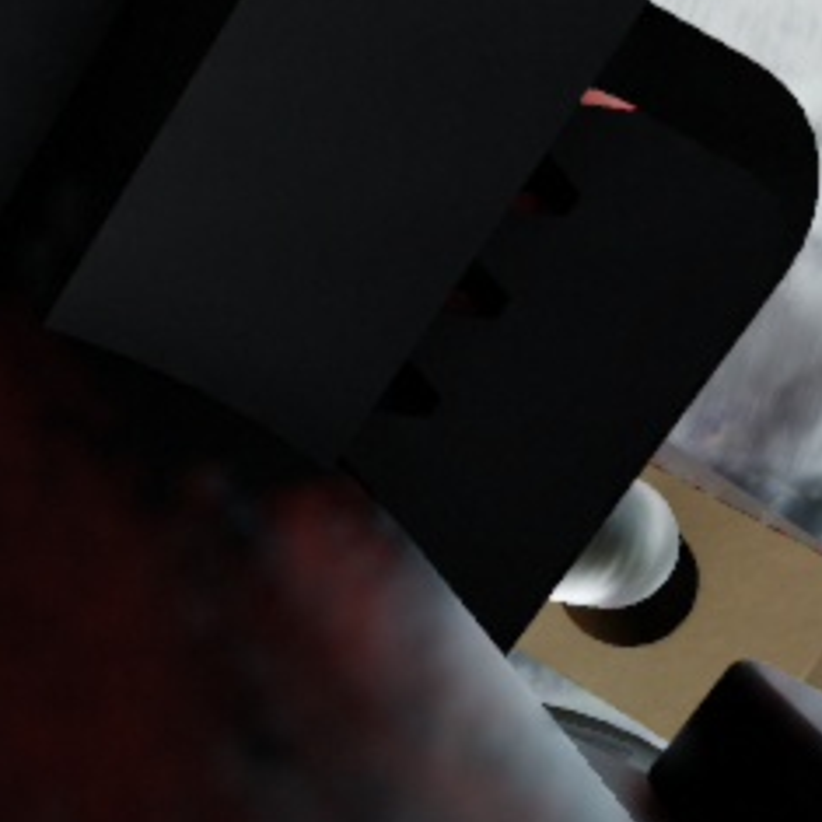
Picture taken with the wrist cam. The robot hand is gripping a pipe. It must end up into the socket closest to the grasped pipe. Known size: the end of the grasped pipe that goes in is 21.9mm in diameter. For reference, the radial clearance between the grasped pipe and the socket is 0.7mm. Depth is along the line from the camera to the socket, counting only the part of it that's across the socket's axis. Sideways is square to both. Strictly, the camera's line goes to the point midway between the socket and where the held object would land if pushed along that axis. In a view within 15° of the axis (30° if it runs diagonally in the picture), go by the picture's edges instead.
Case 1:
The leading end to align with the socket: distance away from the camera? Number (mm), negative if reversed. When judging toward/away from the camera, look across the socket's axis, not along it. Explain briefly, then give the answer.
Leading end at [607, 540], socket at [625, 578]
Gap along the axis ≈ 21.9 mm
Pushed straight in, it lands at [653, 563]
Its miss has a component of 17.0 px closer to the camera
Scale that way ≈ 6.12 px/mm
Offset = 17.0 / 6.12 = 2.8 mm
=> 2.8
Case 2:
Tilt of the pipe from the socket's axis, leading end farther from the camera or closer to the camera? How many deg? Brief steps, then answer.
If it were straight, the pipe would be seen about 21° from end-on
It's seen about 16° from end-on
Its back end leans 21 - 16 = 5° closer to the camera, so its leading end points farther from the camera
=> Farther, 5 degrees
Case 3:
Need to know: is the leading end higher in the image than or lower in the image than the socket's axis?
Higher
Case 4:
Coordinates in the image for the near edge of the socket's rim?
[691, 611]
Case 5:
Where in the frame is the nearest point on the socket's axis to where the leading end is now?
[578, 556]
